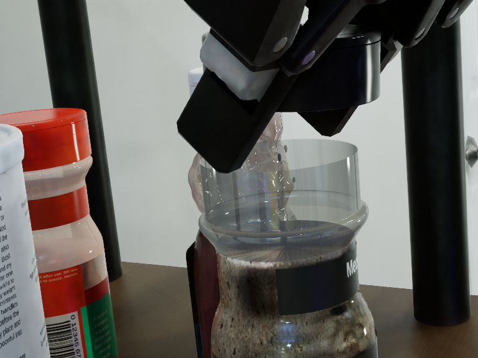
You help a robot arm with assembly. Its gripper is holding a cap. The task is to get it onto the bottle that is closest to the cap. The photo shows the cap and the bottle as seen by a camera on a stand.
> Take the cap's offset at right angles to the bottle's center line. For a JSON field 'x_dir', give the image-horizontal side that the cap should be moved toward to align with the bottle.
left
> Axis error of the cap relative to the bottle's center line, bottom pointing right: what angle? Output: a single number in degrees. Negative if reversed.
-3
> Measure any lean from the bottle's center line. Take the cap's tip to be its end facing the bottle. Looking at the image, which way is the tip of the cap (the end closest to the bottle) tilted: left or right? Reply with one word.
left
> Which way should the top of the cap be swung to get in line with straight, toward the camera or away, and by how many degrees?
Away from the camera, 2°
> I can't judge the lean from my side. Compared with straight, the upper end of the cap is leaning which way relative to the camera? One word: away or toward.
toward
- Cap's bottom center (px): (291,96)
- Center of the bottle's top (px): (282,209)
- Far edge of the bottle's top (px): (281,189)
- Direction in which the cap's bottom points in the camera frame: [0.03, 0.97, 0.26]
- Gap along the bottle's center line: 34 mm
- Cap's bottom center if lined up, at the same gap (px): (273,98)
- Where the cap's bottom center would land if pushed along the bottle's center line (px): (299,207)
